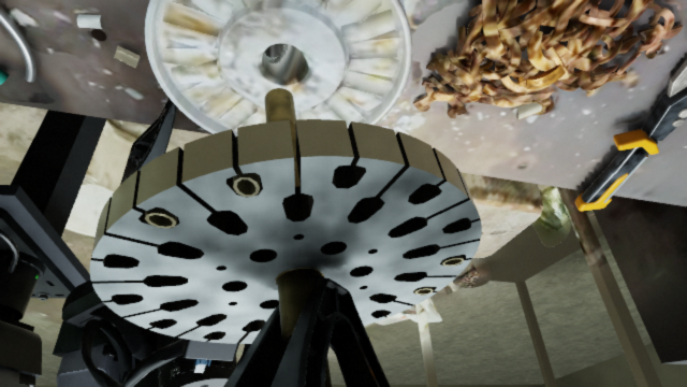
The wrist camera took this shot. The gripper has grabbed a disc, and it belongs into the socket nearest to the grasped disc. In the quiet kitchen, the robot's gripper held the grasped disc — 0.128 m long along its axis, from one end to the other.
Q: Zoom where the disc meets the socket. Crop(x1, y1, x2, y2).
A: crop(180, 10, 420, 250)
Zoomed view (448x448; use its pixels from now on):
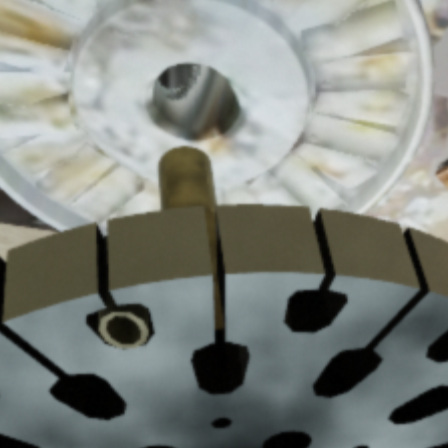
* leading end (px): [184, 166]
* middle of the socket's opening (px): [192, 103]
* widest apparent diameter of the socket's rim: 93 px
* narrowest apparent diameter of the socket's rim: 74 px
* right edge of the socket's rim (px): [238, 108]
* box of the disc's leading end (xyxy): [157, 145, 211, 186]
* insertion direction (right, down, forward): [-0.04, -0.81, 0.59]
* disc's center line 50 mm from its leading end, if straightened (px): [174, 329]
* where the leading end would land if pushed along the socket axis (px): [190, 81]

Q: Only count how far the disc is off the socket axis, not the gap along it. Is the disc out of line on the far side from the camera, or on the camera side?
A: On the camera side, 7 mm.

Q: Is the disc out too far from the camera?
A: No

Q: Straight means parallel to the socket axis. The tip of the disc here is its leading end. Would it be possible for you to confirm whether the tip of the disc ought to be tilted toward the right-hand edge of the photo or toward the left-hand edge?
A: It ought to be tilted toward the right-hand edge.
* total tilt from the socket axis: 7°
